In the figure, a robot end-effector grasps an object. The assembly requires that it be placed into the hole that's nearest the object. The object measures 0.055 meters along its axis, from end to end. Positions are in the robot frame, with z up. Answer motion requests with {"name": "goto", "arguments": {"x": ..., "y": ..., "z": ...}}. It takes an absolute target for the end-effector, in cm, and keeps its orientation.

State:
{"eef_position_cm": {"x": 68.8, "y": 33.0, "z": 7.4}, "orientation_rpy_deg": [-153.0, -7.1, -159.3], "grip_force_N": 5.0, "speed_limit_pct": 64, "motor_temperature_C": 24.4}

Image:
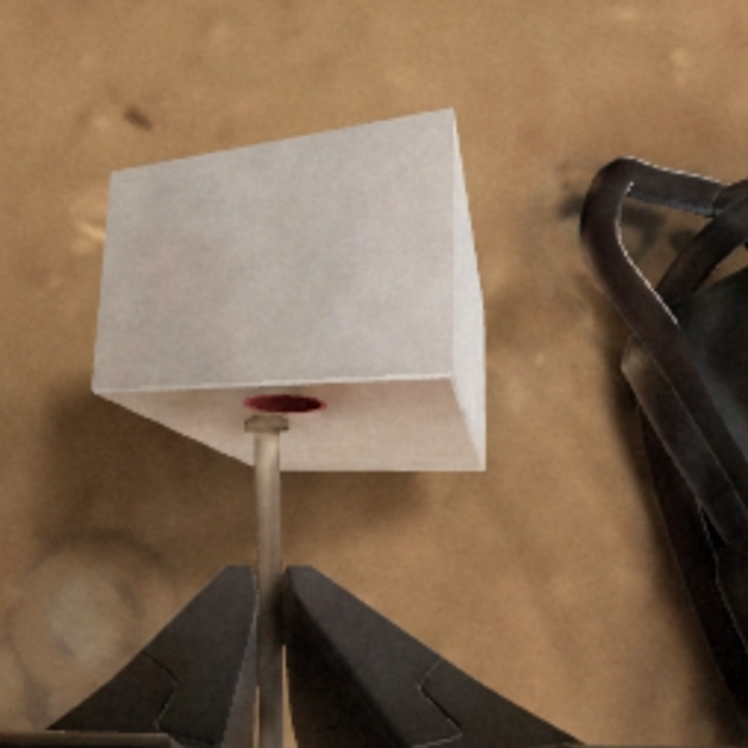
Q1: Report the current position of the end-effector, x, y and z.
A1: {"x": 68.8, "y": 33.0, "z": 7.4}

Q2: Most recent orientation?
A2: [-153.0, -7.1, -159.3]
